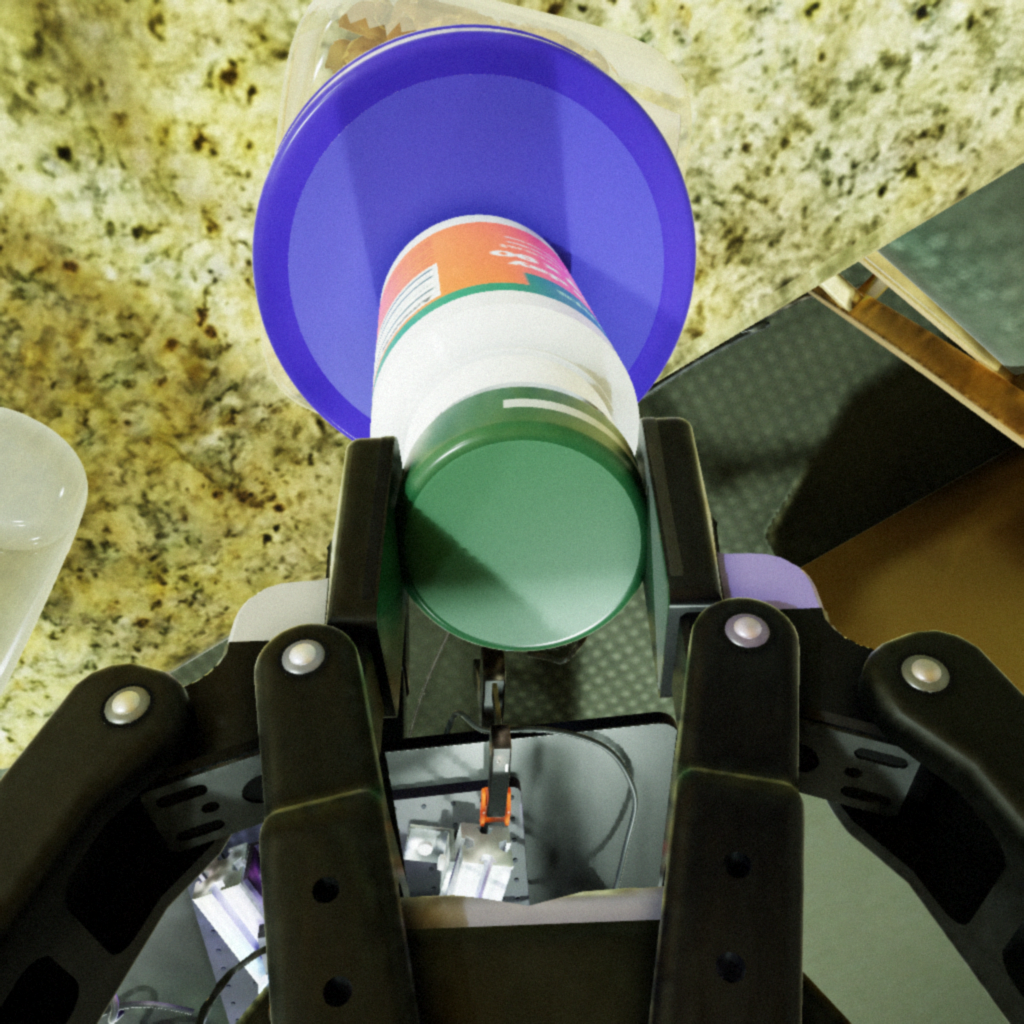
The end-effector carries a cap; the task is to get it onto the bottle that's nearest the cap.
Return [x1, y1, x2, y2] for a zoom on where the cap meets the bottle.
[310, 260, 690, 640]
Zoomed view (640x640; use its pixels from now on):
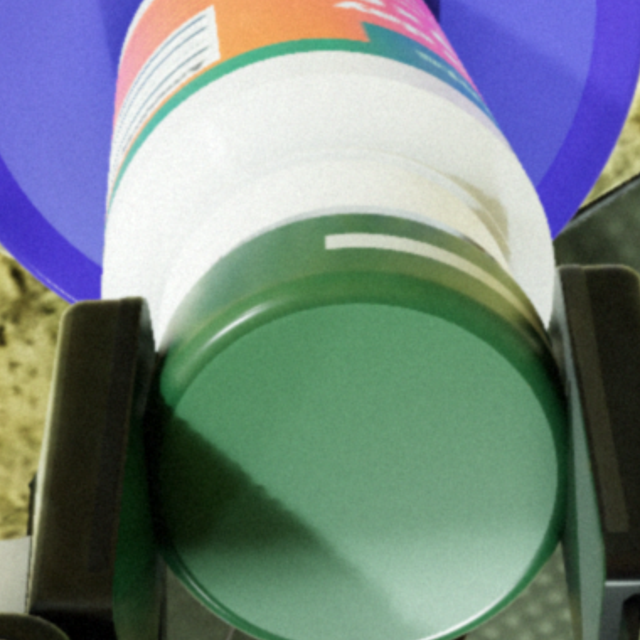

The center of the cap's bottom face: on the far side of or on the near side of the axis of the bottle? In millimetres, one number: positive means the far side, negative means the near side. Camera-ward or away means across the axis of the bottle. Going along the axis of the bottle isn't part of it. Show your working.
Leading end at (355, 405), bottle at (351, 386)
Gap along the axis ≈ 7.6 mm
Pushed straight on, it lands at (346, 369)
Its miss has a component of 17.1 px to the near side
Scale that way ≈ 9.1 px/mm
Offset = 17.1 / 9.1 = 1.9 mm
Answer: -1.9

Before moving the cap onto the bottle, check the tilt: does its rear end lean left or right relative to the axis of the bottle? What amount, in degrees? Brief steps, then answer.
Leading end at (355, 405)
10 mm back along its center line: (357, 456)
If it were straight, that would be at (366, 456)
The difference has a component of 9.5 px left
At about 11.3 px/mm, that's 9.5 / 11.3 = 0.8 mm
Its rear end leans asin(0.8 / 10) = 5° that way, so its leading end points right
Answer: 5° left
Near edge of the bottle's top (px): (310, 208)
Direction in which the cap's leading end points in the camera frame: [-0.01, -0.47, 0.88]
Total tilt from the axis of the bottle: 5°
